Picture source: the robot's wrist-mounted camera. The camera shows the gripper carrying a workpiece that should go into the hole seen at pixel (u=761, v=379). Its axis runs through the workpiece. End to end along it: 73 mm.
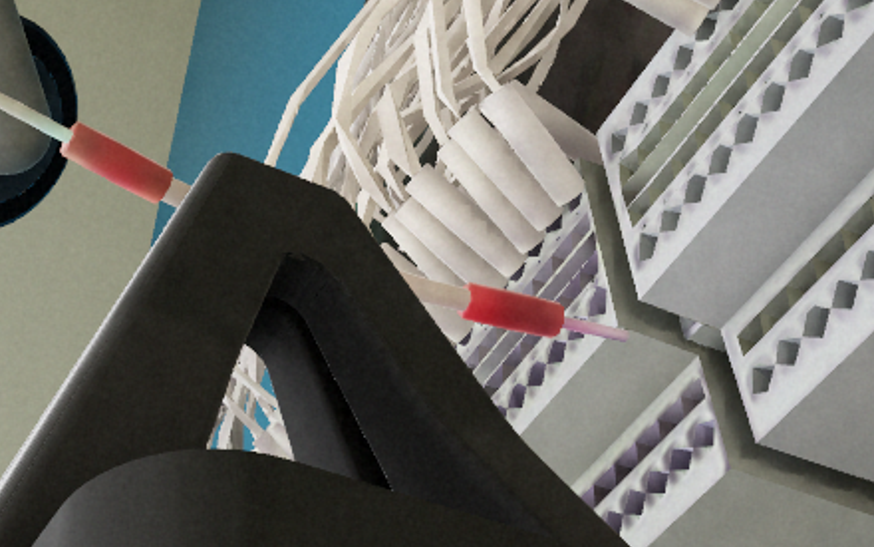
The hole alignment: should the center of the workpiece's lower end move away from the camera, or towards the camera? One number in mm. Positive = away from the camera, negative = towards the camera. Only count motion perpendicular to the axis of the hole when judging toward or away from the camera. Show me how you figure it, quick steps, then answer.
Leading end at (626, 337), hole at (761, 379)
Gap along the axis ≈ 22.4 mm
Pushed straight in, it lands at (793, 395)
Its miss has a component of 35.4 px towards the camera
Scale that way ≈ 5.34 px/mm
Offset = 35.4 / 5.34 = 6.6 mm
Answer: 6.6
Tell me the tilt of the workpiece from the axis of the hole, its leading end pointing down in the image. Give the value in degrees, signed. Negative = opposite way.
1
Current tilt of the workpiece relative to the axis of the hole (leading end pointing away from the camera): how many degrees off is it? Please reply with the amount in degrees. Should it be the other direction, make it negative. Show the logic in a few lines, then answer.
Leading end at (626, 337)
50 mm back along its center line: (214, 184)
If it were straight, that would be at (201, 190)
The difference has a component of 8.8 px towards the camera
At about 2.21 px/mm, that's 8.8 / 2.21 = 4.0 mm
Its tail end leans asin(4.0 / 50) = 5° that way, so its leading end points away from the camera
Answer: 5
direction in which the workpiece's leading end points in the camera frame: [0.88, 0.33, 0.35]
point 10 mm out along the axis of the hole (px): (690, 355)
